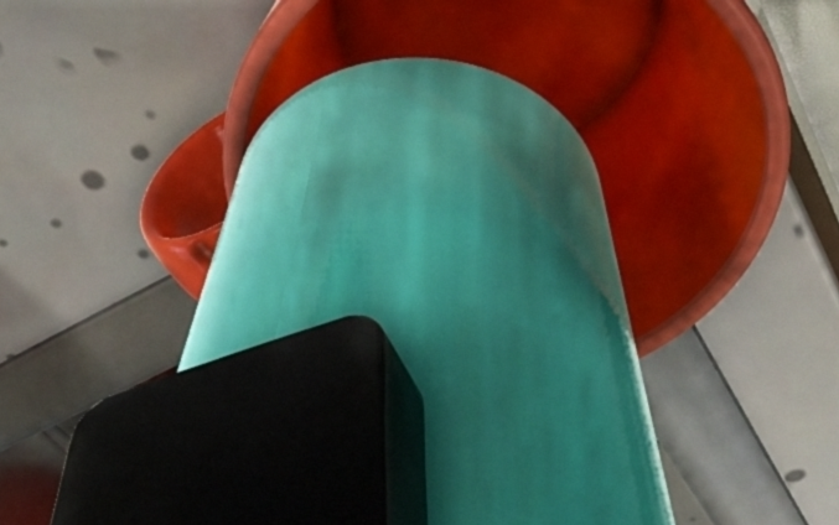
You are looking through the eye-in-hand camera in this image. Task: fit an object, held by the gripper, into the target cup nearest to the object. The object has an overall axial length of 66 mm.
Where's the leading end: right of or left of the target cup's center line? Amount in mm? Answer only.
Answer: Left, 8.7 mm

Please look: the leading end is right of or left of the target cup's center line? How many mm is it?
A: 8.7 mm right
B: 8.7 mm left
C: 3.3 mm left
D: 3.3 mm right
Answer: B

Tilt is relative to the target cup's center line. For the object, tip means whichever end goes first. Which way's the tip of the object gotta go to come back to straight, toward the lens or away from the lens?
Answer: Away

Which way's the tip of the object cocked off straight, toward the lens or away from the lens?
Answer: Toward

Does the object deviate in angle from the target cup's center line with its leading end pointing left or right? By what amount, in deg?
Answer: Right, 1°

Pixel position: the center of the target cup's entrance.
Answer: (504, 189)

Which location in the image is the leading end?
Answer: (419, 209)

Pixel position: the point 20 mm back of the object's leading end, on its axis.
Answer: (413, 355)

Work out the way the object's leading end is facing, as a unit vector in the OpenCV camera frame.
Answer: [0.02, -0.81, 0.59]

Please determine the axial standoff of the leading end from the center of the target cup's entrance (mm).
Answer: 3.8 mm

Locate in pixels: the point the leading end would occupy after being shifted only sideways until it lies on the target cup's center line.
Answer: (505, 211)

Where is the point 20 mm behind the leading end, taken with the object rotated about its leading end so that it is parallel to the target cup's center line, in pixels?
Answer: (415, 338)

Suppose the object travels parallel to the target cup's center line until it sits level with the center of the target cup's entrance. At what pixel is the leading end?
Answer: (419, 187)
